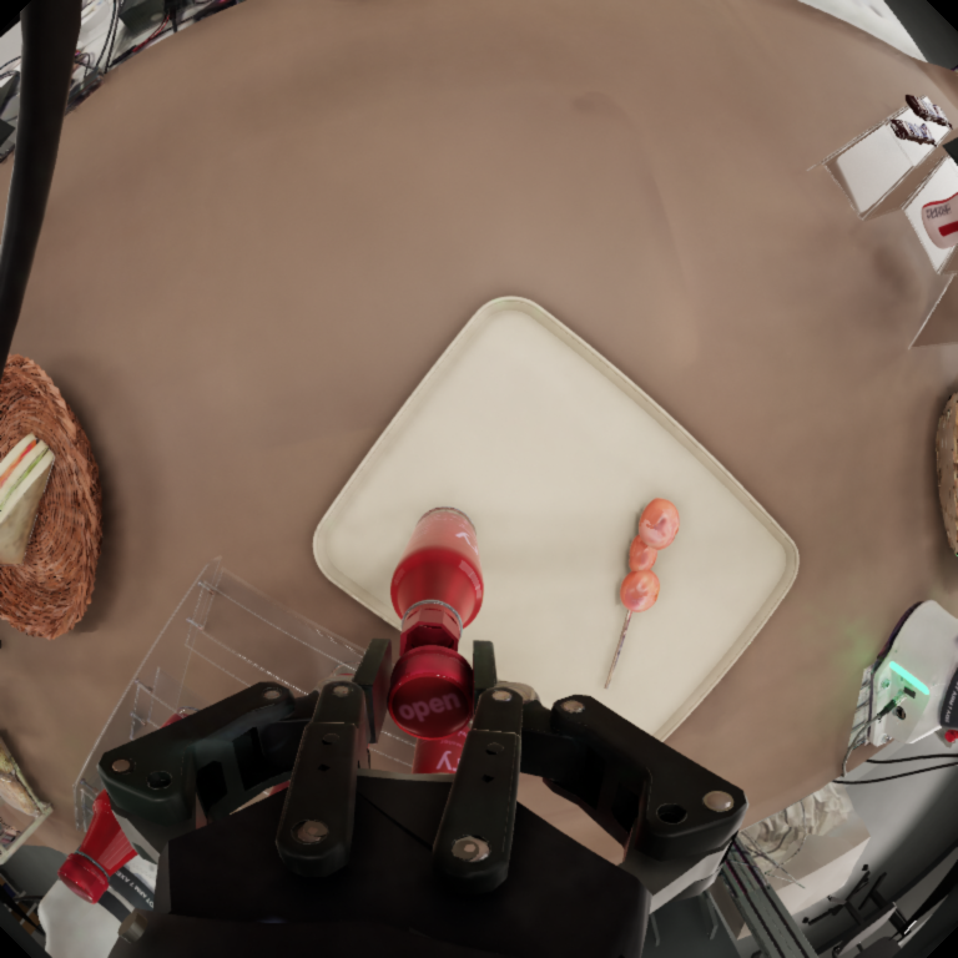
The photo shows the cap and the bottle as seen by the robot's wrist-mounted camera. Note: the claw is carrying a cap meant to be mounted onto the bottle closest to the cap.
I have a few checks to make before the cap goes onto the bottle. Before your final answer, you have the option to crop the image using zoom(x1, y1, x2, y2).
zoom(340, 590, 480, 730)
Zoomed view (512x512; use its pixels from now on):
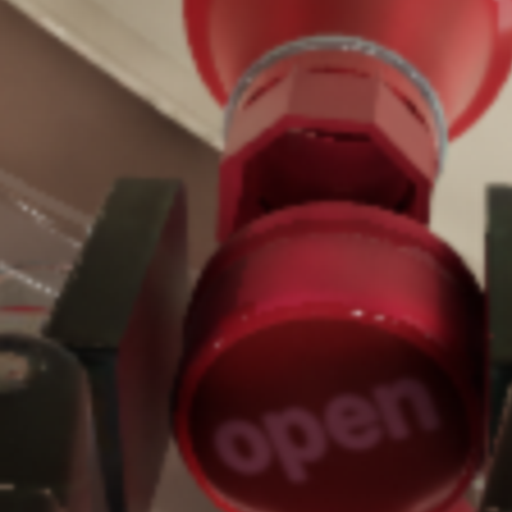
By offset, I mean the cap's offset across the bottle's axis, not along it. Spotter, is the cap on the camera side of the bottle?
No
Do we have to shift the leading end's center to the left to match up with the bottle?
yes
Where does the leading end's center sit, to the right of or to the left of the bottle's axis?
right
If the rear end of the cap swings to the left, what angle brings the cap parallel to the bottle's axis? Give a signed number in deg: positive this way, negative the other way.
0
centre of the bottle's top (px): x=323, y=212
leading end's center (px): x=339, y=335
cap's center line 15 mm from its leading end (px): x=330, y=419
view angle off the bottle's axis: 28°
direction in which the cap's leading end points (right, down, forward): [-0.04, -0.09, 1.00]
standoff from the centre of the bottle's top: 20 mm
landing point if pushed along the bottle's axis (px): x=349, y=240
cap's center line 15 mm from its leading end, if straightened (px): x=330, y=422
